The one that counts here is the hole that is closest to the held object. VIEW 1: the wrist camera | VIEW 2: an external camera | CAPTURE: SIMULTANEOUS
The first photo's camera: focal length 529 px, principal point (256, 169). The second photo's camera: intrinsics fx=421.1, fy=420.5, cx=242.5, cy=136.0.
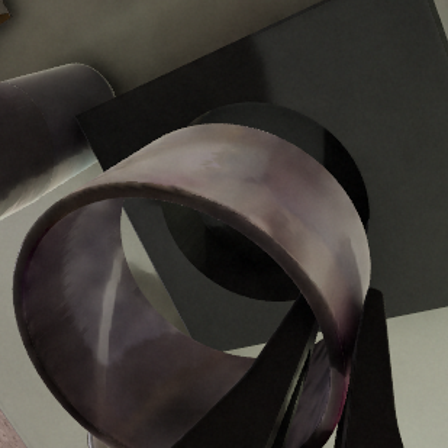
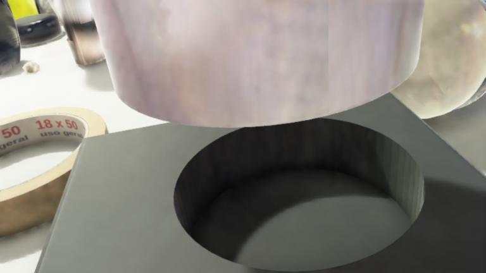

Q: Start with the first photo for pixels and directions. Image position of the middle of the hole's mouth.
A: (258, 208)

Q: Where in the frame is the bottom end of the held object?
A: (232, 254)

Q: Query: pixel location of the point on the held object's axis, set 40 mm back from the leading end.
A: (172, 341)

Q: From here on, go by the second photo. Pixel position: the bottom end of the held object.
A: (261, 56)

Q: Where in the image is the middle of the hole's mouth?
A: (293, 176)

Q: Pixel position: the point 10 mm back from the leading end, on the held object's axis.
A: (258, 20)

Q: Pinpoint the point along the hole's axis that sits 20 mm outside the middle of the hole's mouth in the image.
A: (289, 124)

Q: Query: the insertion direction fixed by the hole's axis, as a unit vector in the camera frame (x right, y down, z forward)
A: [0.13, 0.85, 0.51]

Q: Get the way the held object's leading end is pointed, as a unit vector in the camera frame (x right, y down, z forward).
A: [0.11, 0.86, 0.50]

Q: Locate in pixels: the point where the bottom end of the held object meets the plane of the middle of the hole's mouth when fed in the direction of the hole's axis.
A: (275, 185)

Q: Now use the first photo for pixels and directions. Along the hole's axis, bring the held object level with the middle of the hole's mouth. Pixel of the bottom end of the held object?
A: (271, 195)

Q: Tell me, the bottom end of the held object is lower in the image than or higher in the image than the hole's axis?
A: Higher

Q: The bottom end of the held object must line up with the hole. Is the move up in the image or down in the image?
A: Down

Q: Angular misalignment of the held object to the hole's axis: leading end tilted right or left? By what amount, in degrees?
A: Right, 0.6°

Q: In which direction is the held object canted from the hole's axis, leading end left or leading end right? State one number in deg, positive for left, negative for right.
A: -0.6
